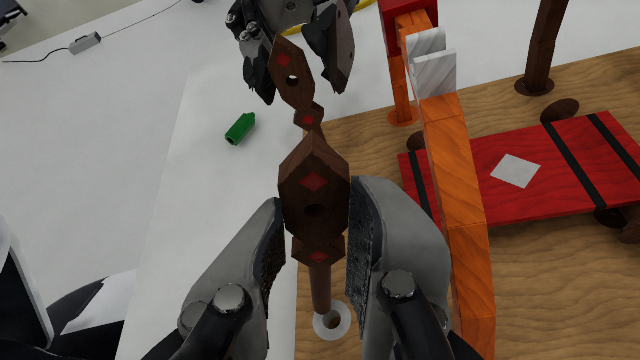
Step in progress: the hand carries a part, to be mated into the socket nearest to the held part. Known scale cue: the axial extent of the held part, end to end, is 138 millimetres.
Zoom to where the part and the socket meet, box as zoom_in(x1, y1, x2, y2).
zoom_in(280, 260, 380, 360)
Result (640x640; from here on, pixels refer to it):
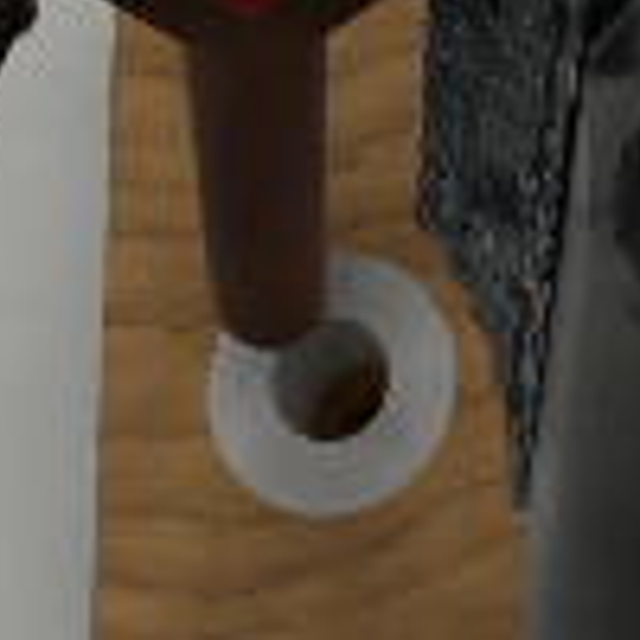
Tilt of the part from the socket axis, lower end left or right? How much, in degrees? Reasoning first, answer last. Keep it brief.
Lower end at (270, 305)
50 mm back along its center line: (255, 68)
If it were straight, that would be at (88, 77)
The difference has a component of 161.2 px right
At about 12.32 px/mm, that's 161.2 / 12.32 = 13.1 mm
Its upper end leans asin(13.1 / 50) = 15° that way, so its lower end points left
Final answer: left, 15°
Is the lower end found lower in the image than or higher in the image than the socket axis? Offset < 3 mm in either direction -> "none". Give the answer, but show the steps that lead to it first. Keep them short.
Lower end at (270, 305), socket at (329, 379)
Gap along the axis ≈ 3.4 mm
Pushed straight in, it lands at (280, 318)
Its miss has a component of 66.2 px toward the top of the picture
Scale that way ≈ 10.7 px/mm
Offset = 66.2 / 10.7 = 6.2 mm
Final answer: higher
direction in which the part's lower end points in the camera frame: [0.03, 0.65, 0.76]
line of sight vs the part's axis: 20°
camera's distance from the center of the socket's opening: 22.3 cm
